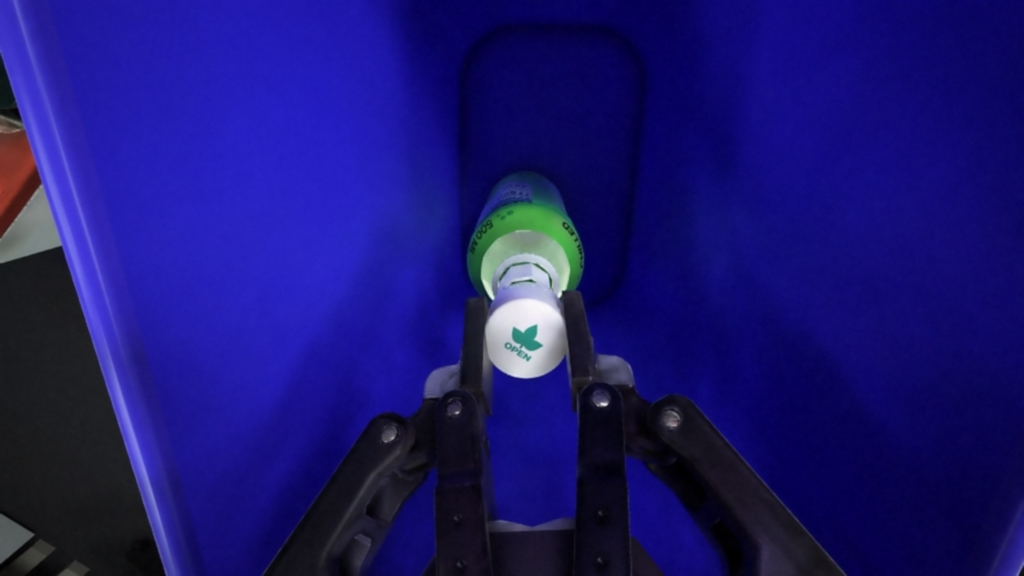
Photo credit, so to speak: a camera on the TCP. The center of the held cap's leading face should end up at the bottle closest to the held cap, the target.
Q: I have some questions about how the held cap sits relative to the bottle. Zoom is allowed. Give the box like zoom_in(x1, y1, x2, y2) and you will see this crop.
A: zoom_in(470, 250, 610, 390)
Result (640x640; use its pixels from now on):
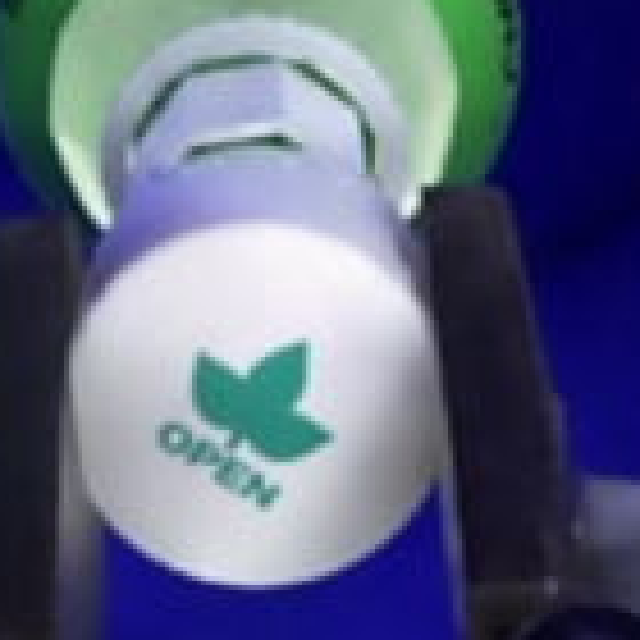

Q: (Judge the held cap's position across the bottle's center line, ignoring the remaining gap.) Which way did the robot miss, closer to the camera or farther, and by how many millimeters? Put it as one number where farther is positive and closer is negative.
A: -1.9 mm

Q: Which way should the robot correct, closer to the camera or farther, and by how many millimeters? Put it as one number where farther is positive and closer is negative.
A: +1.9 mm

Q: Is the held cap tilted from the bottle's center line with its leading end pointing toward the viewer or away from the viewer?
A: away

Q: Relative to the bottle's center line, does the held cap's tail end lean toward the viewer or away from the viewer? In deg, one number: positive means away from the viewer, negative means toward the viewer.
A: -6

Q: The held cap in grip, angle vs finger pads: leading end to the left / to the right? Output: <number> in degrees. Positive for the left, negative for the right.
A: 0
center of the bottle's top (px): (253, 238)
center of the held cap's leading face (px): (258, 314)
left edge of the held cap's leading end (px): (82, 314)
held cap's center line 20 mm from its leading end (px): (254, 407)
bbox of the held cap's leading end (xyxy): [85, 144, 435, 475]
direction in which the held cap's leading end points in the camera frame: [0.05, -0.28, 0.96]
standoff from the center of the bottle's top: 20.2 mm
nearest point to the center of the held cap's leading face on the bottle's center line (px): (253, 334)
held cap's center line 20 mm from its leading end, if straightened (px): (259, 431)
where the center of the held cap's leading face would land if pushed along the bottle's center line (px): (257, 220)
